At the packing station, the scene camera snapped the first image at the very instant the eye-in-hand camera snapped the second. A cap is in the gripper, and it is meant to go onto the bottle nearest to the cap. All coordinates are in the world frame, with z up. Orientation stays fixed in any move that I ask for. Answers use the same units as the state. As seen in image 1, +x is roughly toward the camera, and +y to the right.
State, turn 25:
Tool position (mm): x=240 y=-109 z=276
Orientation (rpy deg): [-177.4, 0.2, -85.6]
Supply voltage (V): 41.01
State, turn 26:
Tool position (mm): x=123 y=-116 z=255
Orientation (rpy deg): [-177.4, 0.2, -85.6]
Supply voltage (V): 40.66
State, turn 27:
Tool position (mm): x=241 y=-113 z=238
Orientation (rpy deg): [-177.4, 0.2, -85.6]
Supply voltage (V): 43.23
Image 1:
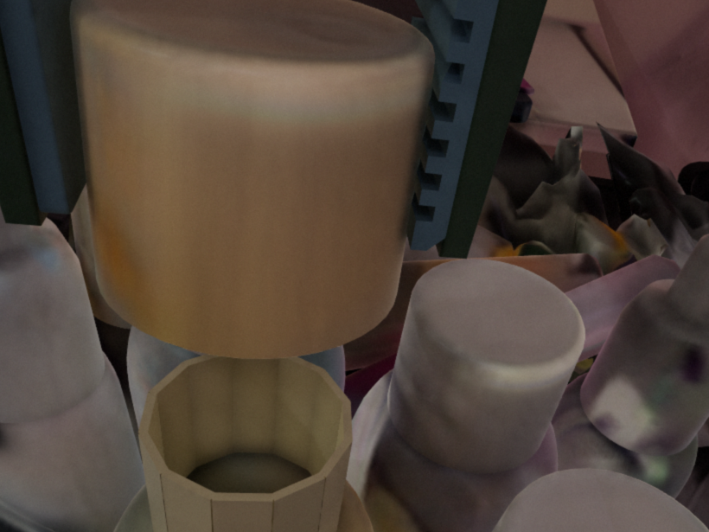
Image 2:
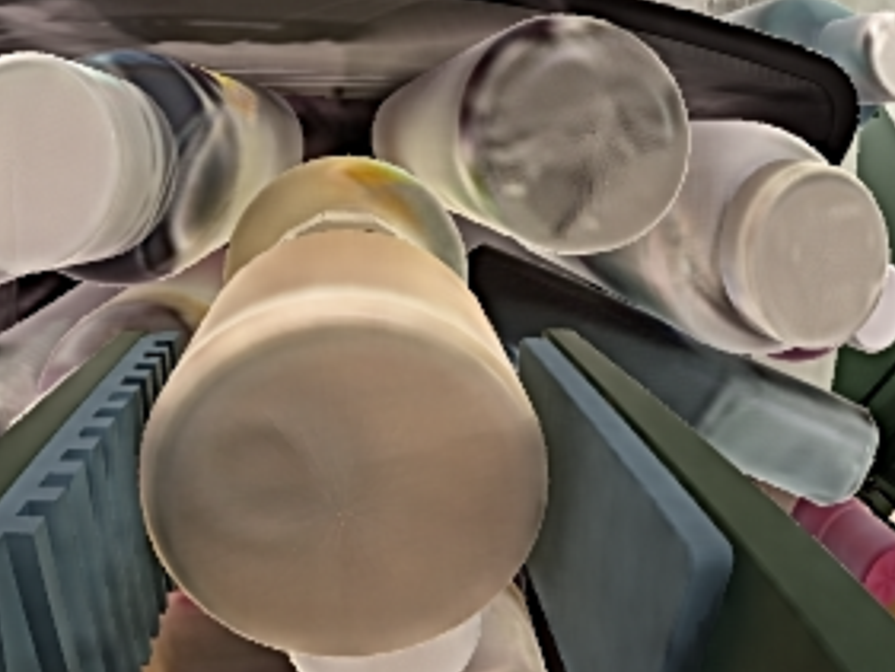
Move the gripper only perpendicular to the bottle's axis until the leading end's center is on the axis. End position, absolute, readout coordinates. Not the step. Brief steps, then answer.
Now at x=241 y=-113 z=238
Move by x=2 y=0 z=0
x: 241 + 2 = 243
y: -113 + 0 = -113
z: 238 + 0 = 238
Answer: x=243 y=-113 z=238
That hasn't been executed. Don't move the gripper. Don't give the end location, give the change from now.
x=0 y=0 z=0
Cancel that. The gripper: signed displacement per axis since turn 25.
x=1 y=-4 z=-38
